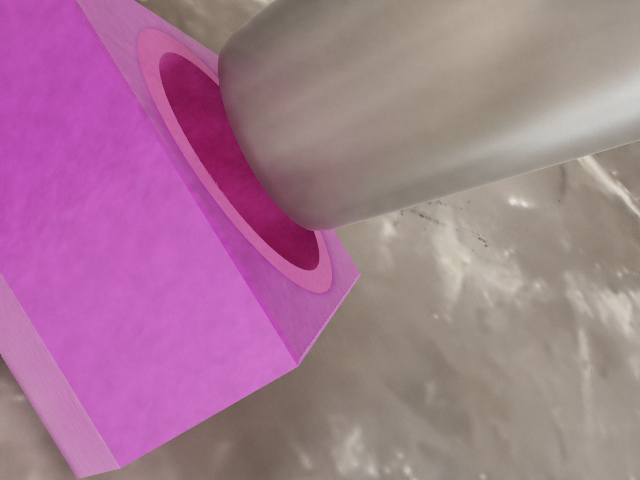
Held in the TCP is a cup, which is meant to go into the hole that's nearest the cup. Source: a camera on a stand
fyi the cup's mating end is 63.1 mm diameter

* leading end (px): (279, 137)
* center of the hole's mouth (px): (248, 162)
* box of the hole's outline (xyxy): [159, 52, 318, 269]
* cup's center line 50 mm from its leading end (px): (446, 54)
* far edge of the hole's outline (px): (269, 148)
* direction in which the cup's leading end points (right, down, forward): [-0.86, 0.35, 0.37]
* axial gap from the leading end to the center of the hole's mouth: 8.8 mm

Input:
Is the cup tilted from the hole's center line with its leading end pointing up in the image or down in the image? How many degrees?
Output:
up, 7.5°

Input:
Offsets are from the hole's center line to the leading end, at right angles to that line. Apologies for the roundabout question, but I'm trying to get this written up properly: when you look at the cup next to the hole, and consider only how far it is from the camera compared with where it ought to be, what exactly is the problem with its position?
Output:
It's too far from the camera

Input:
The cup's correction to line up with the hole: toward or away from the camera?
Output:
Toward

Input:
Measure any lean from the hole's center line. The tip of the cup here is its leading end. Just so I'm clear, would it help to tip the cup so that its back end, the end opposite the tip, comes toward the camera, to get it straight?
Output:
No
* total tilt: 13.6°
